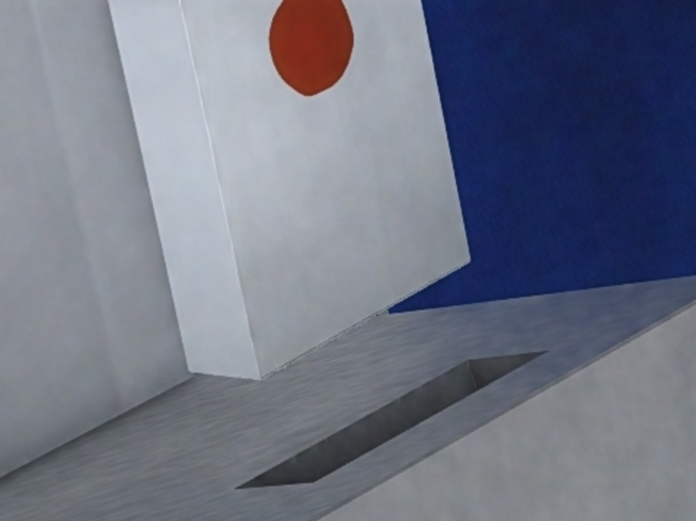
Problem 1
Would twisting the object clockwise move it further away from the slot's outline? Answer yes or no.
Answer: No
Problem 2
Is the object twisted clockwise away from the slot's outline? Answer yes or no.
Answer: No
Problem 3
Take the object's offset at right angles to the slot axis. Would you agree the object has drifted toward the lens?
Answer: No
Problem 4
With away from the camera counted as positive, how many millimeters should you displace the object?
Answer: -25.3 mm
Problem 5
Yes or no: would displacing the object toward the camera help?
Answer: Yes
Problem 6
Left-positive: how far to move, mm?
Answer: -4.1 mm
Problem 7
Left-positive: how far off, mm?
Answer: 4.1 mm
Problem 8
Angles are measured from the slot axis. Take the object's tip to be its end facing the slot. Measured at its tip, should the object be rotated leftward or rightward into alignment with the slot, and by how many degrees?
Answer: Rightward, 6.6°
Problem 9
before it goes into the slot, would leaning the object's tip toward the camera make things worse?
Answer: no
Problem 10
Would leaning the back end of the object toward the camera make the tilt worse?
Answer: Yes
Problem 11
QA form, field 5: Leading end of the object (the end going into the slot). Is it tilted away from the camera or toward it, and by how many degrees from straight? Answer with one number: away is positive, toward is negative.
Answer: 8.4°
